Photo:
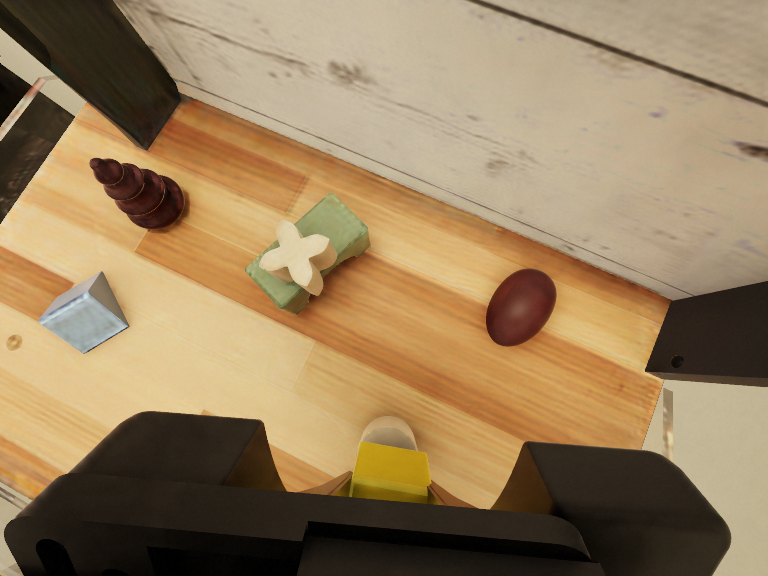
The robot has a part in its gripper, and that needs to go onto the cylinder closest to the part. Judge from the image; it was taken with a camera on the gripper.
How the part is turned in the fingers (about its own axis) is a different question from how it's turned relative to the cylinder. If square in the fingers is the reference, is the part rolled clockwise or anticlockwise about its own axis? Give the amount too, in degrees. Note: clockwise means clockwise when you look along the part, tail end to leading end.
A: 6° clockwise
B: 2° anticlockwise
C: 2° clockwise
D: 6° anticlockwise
A

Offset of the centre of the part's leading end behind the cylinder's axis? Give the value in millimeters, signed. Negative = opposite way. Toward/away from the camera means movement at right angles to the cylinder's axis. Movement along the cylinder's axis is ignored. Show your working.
Leading end at (388, 478), cylinder at (387, 459)
Gap along the axis ≈ 5.6 mm
Pushed straight on, it lands at (388, 474)
Its miss has a component of 14.7 px away from the viewer
Scale that way ≈ 2.39 px/mm
Offset = 14.7 / 2.39 = 6.2 mm
Final answer: +6.2

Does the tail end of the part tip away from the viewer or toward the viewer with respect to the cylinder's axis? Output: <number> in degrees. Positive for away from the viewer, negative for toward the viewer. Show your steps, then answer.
If it were straight, the part would be seen about 17° from end-on
It's seen about 29° from end-on
Its tail end leans 29 - 17 = 12° away from the viewer, so its leading end points toward the viewer
Final answer: +12

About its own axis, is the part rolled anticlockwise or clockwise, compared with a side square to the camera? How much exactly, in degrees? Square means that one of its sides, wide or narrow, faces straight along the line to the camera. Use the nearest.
clockwise, 7°

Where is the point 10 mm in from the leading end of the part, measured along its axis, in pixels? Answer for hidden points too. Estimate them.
(387, 492)

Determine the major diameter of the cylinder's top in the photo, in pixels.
68 px

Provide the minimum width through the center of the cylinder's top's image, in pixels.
63 px

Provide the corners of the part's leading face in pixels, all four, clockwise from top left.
(360, 439), (427, 451), (416, 517), (349, 505)

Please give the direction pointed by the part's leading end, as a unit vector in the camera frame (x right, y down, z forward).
[0.04, -0.02, 1.00]

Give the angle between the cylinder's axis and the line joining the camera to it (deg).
15°

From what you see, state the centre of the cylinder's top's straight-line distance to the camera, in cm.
17.9 cm

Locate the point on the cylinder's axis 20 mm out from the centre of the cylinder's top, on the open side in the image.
(386, 473)
